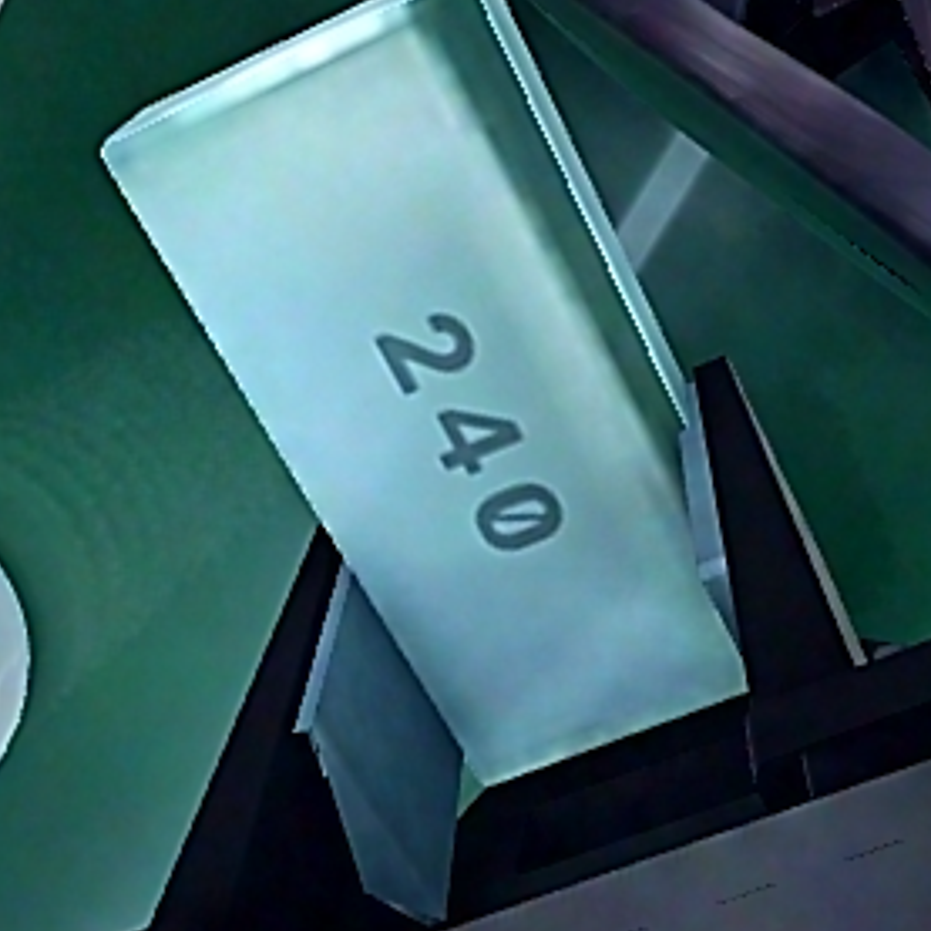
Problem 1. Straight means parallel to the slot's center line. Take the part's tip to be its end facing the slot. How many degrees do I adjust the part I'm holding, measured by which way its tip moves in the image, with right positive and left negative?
-4°
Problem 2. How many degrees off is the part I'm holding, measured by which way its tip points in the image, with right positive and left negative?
4°
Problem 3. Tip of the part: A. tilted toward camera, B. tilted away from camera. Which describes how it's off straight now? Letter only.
B
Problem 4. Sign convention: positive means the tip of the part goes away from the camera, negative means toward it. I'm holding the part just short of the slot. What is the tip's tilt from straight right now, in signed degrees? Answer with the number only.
12
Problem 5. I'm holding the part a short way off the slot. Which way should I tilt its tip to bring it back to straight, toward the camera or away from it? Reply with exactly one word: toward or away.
toward
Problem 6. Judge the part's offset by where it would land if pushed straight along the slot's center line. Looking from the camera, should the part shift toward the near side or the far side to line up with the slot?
Near side
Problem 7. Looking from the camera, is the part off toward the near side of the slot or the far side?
Far side
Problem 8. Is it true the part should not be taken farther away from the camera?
Yes
